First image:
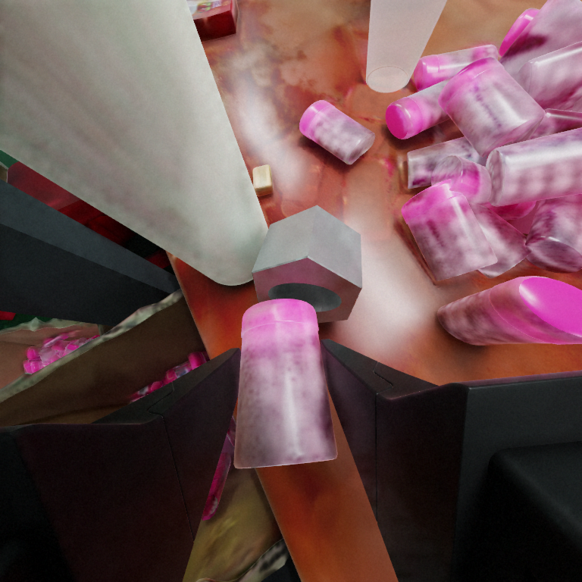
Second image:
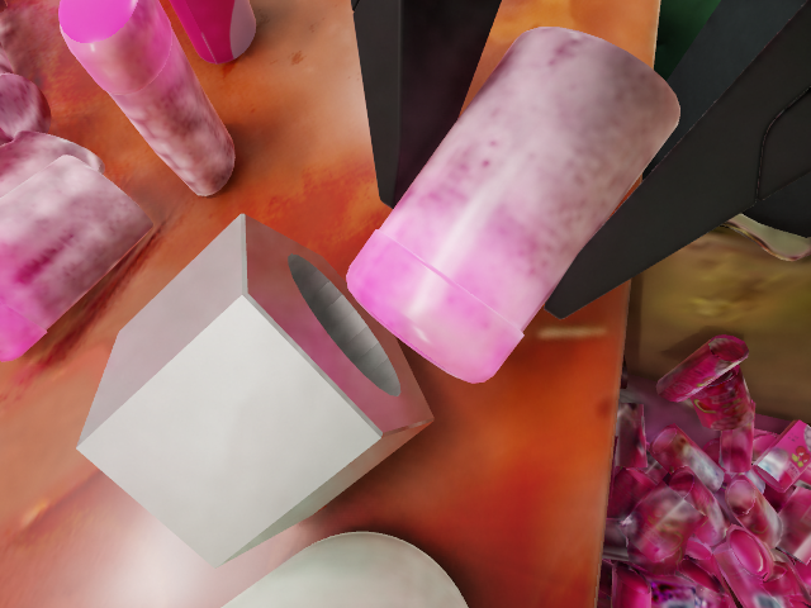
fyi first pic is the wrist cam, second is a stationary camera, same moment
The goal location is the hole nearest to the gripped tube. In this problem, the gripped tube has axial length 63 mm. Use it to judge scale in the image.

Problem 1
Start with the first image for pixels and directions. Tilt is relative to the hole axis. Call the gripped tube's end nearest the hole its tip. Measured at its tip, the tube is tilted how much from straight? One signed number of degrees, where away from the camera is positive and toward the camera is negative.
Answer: +3°

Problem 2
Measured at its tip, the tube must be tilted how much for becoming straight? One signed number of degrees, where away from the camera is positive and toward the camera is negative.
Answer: -3°

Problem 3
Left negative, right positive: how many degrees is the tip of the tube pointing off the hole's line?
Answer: -14°
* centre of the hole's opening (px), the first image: (303, 298)
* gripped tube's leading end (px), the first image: (278, 308)
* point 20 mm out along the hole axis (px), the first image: (298, 331)
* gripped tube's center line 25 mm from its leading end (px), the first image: (281, 354)
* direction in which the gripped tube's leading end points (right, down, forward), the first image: [-0.08, -0.79, 0.61]
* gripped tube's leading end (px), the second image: (404, 337)
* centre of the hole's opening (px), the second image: (344, 321)
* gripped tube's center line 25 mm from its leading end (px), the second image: (476, 238)
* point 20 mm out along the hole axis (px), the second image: (412, 262)
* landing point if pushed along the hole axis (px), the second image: (371, 364)
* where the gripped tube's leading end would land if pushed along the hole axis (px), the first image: (282, 294)
